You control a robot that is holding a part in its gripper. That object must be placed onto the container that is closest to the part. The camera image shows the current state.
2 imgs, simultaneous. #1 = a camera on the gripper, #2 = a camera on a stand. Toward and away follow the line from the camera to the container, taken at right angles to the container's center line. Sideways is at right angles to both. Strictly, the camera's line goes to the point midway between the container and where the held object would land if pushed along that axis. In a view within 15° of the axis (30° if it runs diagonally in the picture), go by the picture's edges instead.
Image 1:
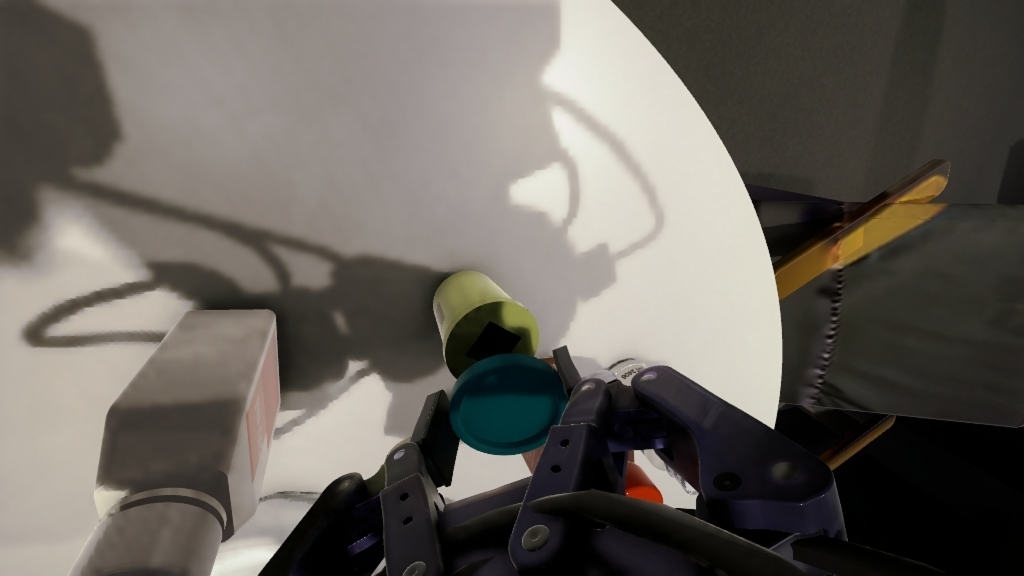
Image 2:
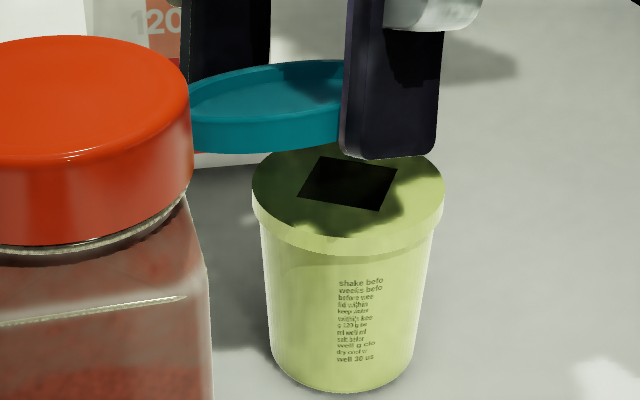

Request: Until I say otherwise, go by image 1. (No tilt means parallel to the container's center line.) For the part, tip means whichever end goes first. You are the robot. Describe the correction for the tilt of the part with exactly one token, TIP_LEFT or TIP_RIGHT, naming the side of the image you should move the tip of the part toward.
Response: TIP_LEFT

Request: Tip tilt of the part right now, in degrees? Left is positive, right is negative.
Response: -15°
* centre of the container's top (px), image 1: (494,346)
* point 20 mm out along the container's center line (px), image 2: (351,107)
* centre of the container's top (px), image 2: (348,182)
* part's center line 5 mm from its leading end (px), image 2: (280,96)
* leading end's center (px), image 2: (283,118)
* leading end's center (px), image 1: (508,401)

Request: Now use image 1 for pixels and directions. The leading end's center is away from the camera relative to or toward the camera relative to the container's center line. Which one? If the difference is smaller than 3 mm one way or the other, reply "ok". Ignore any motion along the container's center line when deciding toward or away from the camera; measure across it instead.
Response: away

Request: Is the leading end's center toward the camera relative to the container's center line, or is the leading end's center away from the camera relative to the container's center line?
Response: away
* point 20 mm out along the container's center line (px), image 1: (509,370)
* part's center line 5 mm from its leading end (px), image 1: (509,409)
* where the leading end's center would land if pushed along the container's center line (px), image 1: (493,375)
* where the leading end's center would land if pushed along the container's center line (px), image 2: (283,193)
